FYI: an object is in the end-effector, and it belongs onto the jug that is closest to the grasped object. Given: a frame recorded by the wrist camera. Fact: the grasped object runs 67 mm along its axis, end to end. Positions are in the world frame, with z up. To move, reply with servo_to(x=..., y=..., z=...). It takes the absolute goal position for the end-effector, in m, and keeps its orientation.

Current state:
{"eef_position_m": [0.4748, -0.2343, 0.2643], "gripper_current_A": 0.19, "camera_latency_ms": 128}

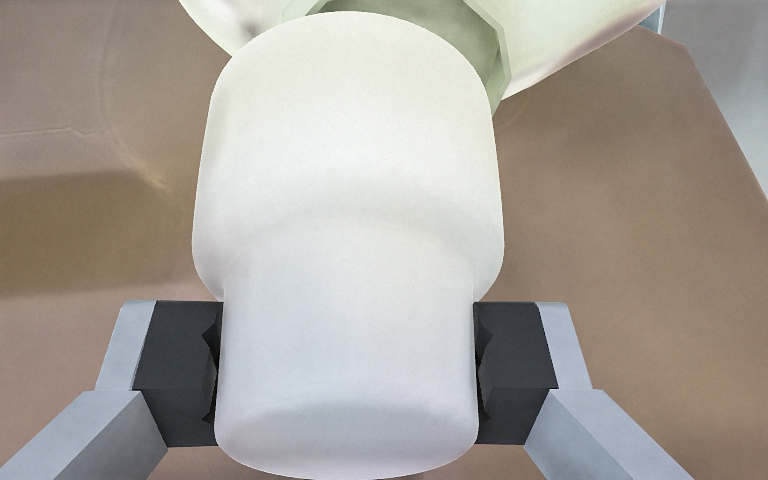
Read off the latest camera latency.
128 ms

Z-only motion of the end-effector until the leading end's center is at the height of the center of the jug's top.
servo_to(x=0.4748, y=-0.2343, z=0.2543)

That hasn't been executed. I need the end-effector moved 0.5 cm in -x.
servo_to(x=0.4698, y=-0.2343, z=0.2643)
